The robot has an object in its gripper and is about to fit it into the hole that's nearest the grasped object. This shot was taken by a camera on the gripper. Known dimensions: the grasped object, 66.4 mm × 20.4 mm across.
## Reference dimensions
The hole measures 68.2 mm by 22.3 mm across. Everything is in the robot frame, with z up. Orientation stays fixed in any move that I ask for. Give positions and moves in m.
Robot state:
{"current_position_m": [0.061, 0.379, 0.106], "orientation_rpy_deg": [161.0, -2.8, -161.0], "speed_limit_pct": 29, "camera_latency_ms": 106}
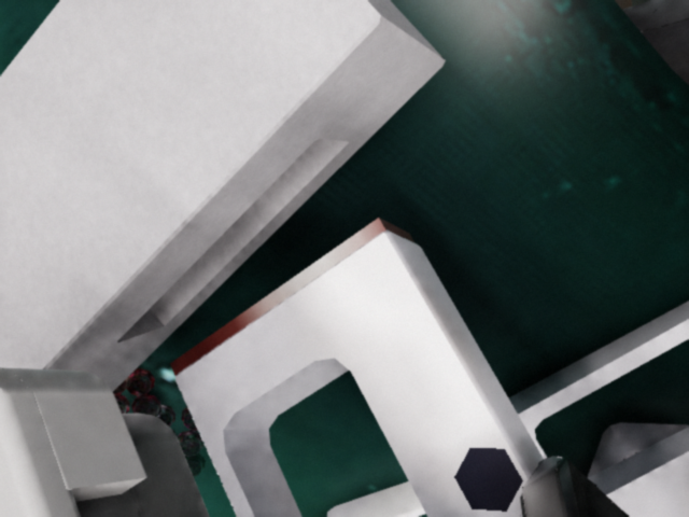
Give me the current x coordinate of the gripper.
0.061
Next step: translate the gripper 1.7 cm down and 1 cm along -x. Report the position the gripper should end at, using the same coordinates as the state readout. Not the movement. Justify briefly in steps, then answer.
Now at [0.061, 0.379, 0.106]
Move by [-0.010, 0.000, -0.017]
x: 0.061 - 0.010 = 0.051
y: 0.379 + 0.000 = 0.379
z: 0.106 - 0.017 = 0.089
=> [0.051, 0.379, 0.089]
